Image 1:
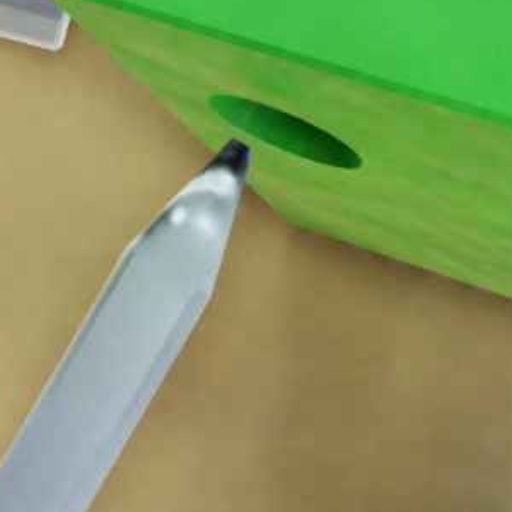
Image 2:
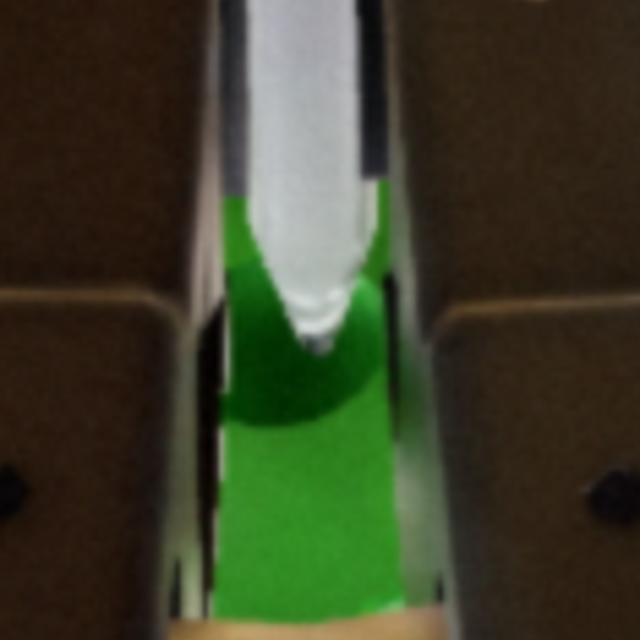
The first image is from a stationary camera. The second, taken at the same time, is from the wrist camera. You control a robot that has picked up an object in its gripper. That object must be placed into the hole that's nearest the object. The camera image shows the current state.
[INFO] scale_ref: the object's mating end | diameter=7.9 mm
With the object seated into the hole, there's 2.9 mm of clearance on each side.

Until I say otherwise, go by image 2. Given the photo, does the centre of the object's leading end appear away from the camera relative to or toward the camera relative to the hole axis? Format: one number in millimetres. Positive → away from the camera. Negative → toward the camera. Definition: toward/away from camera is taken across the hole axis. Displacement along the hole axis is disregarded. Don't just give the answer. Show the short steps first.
Image 2: leading end at (317, 341), hole at (283, 338)
Image 1: leading end at (242, 144), hole at (284, 132)
Let g be the gap along the axis, d the offset away from image 2's camera, and s the offset to the right in image 2
s ≈ 2.0 mm
In image 2 it looks -0.8 mm out along the axis: 0.59 g + 0.81 d - 0.01 s = -0.8
In image 1 it looks 2.2 mm out along the axis: 0.98 g + 0.21 d + 0.06 s = 2.2
Solving: g = 2.8 mm, d = -3.0 mm
So: -3.0
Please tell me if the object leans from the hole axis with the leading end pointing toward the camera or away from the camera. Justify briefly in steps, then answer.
Leading end at (317, 341)
30 mm back along its center line: (304, 12)
If it were straight, that would be at (241, 45)
The difference has a component of 18.7 px away from the camera
At about 13.15 px/mm, that's 18.7 / 13.15 = 1.4 mm
Its tail end leans asin(1.4 / 30) = 3° that way, so its leading end points toward the camera
So: Toward
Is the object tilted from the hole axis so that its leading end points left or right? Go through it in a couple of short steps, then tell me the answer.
Leading end at (317, 341)
30 mm back along its center line: (304, 12)
If it were straight, that would be at (241, 45)
The difference has a component of 69.6 px right
At about 17.24 px/mm, that's 69.6 / 17.24 = 4.0 mm
Its tail end leans asin(4.0 / 30) = 8° that way, so its leading end points left
So: Left
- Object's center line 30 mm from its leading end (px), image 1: (56, 469)
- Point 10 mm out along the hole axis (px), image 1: (238, 243)
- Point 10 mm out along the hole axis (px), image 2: (259, 246)
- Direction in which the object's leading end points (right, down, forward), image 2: [0.01, 0.75, 0.66]
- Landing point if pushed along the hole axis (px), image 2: (324, 366)
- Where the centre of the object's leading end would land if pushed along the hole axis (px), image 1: (255, 112)
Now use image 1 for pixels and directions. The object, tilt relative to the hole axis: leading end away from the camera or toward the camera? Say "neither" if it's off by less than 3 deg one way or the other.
Toward
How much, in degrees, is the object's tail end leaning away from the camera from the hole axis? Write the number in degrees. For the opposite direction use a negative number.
5
